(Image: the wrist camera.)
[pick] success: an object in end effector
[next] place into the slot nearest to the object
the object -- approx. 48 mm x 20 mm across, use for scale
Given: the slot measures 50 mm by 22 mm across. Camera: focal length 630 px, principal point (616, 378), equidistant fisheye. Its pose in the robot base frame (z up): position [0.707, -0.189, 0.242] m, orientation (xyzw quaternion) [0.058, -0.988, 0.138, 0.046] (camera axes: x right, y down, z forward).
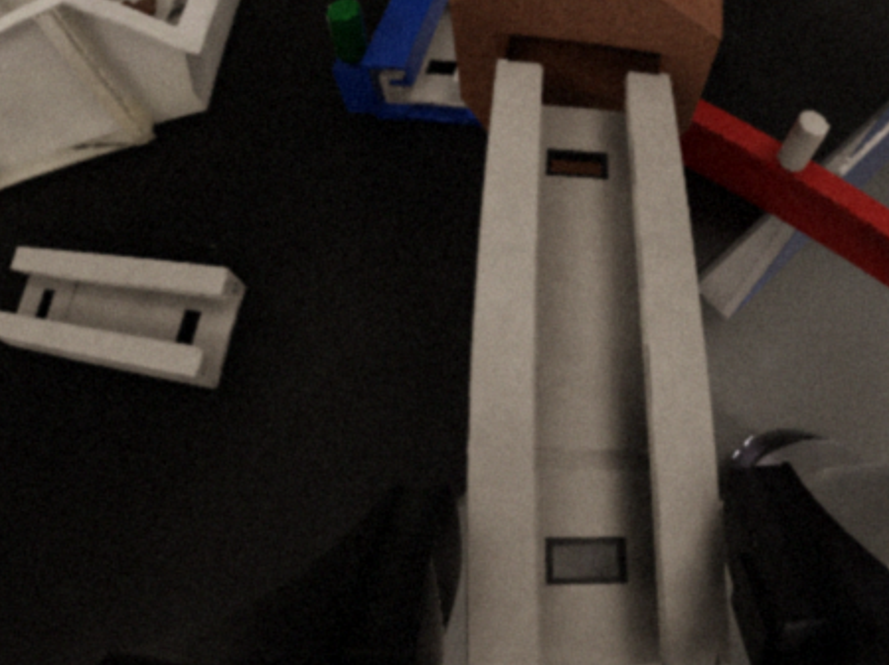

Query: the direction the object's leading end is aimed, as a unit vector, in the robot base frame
[0.13, -0.98, -0.11]
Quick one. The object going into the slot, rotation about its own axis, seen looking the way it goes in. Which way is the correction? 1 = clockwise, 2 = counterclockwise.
2
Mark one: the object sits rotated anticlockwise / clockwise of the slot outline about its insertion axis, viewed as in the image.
clockwise
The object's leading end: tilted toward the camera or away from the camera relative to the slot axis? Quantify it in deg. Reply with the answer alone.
7 degrees away
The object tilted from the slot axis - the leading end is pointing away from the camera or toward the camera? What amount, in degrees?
7 degrees away
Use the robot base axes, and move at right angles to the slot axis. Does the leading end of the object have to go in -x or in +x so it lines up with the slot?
+x
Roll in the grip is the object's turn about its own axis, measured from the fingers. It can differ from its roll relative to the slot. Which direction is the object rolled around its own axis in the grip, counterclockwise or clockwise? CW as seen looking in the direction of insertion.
Clockwise
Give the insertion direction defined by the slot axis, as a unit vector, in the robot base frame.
[0.00, -1.00, 0.00]
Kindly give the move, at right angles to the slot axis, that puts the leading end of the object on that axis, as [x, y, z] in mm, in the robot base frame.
[1.5, 0.0, -0.1]
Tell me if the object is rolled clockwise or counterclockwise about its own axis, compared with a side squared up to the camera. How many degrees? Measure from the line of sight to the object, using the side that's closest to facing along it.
8 degrees clockwise
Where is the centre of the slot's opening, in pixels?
(578, 67)
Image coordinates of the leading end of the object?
(579, 89)
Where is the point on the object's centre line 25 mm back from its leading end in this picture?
(580, 152)
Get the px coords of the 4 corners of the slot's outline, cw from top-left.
(494, 32), (669, 55), (656, 103), (497, 82)
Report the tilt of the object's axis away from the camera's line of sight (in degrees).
42
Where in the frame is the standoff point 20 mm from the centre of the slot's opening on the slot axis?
(569, 117)
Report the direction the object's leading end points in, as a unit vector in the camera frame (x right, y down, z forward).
[-0.04, -0.93, 0.37]
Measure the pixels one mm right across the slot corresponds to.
3.4
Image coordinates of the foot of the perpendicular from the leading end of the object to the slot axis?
(574, 89)
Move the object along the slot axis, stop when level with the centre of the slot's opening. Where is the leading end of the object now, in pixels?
(584, 67)
